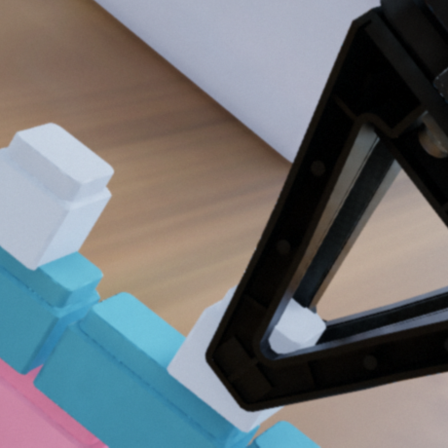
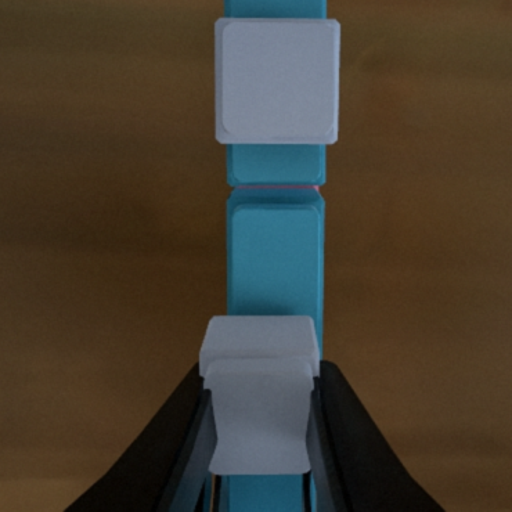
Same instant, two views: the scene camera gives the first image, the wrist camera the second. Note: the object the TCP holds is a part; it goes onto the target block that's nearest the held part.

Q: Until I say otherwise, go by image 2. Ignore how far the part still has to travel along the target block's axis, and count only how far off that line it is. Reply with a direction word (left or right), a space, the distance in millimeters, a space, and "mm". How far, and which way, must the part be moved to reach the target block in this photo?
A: right 3 mm
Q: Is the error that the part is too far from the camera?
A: Yes
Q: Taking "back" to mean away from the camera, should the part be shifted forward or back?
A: forward
